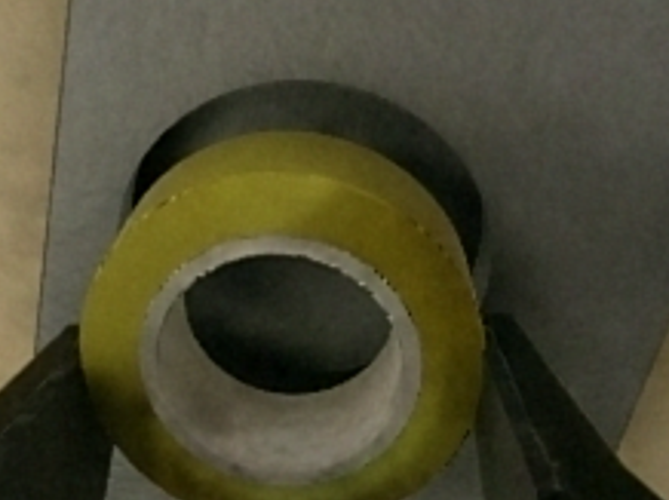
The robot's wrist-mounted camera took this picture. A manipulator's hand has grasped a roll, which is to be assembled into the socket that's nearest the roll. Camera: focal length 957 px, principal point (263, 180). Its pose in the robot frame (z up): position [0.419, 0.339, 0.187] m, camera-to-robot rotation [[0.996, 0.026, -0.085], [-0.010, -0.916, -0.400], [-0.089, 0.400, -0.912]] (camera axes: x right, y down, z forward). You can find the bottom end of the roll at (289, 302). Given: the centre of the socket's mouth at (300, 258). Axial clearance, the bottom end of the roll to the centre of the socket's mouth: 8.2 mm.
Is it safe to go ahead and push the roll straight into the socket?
No. Swing the roll's tail end 4° farther from the camera, pivoting on its leading end. Shift the roll 2 mm closer to the camera. Then slide it straight in.

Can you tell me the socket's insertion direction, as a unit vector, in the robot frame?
[0.00, 0.00, -1.00]

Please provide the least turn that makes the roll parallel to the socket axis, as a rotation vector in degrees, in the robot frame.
[4, 0, 0]

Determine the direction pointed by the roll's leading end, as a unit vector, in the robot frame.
[0.01, -0.07, -1.00]

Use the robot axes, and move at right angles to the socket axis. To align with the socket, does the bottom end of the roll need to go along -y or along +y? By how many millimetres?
+y, 2 mm
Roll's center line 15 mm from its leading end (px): (280, 357)
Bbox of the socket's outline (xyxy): [117, 80, 491, 411]
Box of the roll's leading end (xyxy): [113, 129, 471, 454]
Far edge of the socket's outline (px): (282, 410)
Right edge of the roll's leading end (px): (468, 325)
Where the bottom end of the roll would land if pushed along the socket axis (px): (292, 272)
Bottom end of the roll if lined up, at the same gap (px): (297, 287)
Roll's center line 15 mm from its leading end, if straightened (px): (281, 365)
